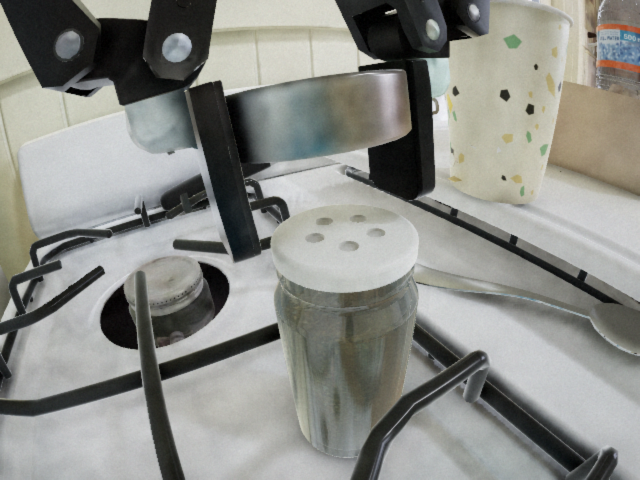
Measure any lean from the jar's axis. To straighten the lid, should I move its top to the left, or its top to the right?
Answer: Top to the right
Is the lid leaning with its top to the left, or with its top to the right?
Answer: Top to the left
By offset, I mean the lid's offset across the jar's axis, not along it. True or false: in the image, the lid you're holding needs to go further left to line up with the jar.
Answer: False
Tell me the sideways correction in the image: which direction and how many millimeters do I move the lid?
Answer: Right, 5 mm
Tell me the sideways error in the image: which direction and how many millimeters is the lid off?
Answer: Left, 5 mm
